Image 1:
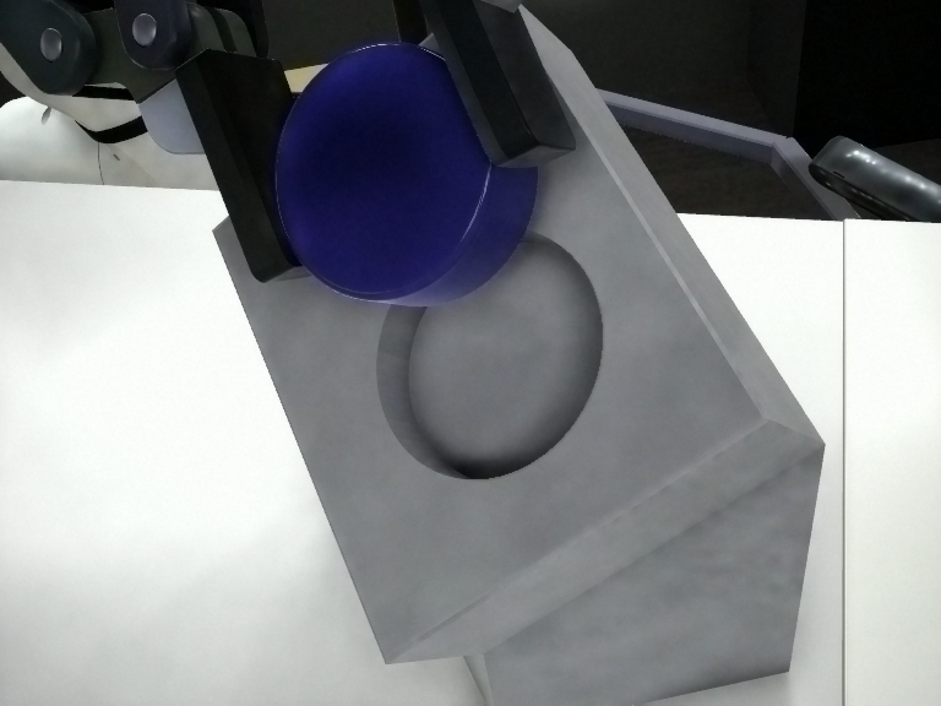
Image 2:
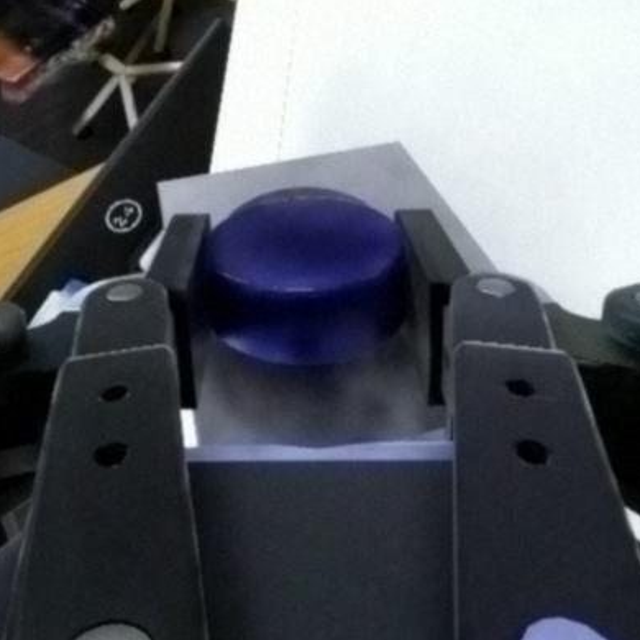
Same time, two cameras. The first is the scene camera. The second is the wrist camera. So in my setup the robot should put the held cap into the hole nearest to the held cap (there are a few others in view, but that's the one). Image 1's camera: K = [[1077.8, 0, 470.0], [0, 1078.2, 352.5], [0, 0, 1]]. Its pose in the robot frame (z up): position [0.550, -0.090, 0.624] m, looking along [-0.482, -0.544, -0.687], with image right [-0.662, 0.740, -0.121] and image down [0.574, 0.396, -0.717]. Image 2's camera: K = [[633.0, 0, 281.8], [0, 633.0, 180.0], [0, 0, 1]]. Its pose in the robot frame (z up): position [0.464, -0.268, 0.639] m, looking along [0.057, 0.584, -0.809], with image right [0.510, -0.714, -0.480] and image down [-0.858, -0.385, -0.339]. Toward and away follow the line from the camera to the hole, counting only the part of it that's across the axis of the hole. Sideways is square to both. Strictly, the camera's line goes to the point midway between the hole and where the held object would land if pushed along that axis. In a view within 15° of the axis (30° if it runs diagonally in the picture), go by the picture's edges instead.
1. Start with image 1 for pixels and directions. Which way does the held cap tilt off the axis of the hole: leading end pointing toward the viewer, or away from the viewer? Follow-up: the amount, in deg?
away, 8 degrees
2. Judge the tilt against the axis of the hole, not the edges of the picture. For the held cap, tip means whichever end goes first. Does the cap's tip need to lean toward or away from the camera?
It needs to lean toward the camera.
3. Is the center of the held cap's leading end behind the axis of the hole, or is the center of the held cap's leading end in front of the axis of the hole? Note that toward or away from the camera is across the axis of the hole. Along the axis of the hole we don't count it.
behind
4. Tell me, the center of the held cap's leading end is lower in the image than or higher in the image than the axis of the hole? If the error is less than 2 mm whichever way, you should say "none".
higher
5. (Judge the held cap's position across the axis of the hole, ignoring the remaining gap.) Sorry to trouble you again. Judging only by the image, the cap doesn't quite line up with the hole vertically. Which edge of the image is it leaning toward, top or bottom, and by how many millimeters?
Top, 20.9 mm
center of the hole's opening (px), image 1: (482, 351)
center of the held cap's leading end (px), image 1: (427, 186)
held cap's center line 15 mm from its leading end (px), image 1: (378, 174)
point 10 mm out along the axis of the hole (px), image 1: (450, 340)
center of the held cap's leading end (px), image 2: (305, 303)
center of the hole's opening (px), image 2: (302, 235)
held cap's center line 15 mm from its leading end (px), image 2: (304, 240)
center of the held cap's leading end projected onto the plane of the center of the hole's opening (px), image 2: (306, 323)
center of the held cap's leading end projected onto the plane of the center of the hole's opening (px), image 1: (447, 197)
